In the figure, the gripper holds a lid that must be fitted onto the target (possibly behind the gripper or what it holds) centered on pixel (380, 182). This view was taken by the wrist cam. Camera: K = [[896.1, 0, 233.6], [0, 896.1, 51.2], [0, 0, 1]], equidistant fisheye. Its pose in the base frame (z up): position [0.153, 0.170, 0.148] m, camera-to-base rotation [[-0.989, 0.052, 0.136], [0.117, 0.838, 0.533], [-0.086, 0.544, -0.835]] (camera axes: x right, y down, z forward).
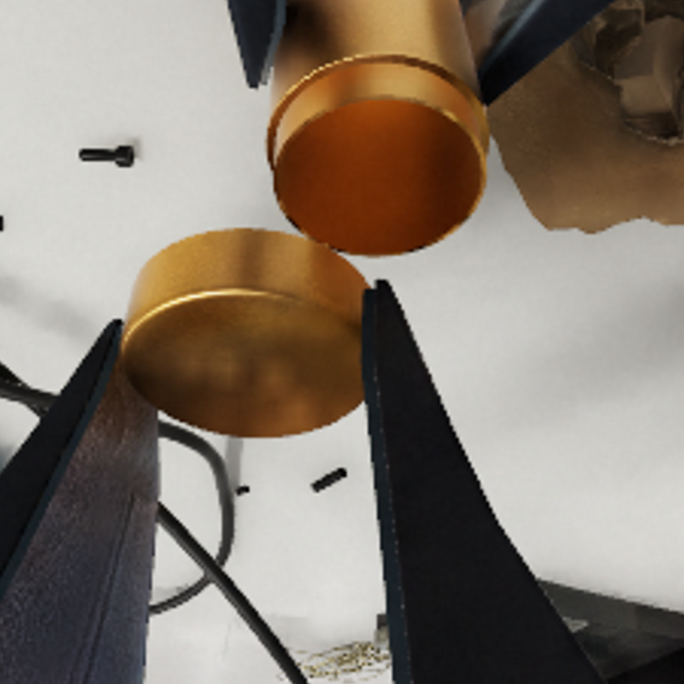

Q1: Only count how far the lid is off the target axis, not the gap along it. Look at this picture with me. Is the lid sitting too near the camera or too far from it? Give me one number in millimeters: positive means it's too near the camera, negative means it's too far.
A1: -9.6 mm
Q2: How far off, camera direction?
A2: 9.6 mm too far from the camera.
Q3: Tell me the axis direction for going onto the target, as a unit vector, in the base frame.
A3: [0.00, 0.00, -1.00]
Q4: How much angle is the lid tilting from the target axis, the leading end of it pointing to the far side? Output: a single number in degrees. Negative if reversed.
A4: -1
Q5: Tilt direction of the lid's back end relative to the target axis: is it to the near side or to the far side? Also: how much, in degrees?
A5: 1 degree to the far side
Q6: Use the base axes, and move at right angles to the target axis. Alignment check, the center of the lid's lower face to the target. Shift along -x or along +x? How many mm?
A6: 17.8 mm -x
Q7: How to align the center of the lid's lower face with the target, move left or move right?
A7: right
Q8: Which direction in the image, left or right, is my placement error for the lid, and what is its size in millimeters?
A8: Left, 17.1 mm
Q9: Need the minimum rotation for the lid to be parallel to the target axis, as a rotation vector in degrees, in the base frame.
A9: [1, 0, 0]
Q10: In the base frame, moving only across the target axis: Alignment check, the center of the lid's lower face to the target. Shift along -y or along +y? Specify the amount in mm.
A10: 8.4 mm -y
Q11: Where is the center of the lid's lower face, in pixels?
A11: (253,313)
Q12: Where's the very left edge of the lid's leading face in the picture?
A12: (131,307)
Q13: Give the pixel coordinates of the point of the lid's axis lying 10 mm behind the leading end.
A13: (247,372)
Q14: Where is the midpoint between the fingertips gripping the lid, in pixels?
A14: (251,306)
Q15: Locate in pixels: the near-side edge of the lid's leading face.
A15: (248,226)
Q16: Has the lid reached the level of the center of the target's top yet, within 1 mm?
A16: no
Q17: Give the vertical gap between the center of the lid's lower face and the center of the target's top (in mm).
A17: 16.4
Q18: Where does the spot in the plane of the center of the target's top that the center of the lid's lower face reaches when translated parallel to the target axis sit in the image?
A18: (261,229)
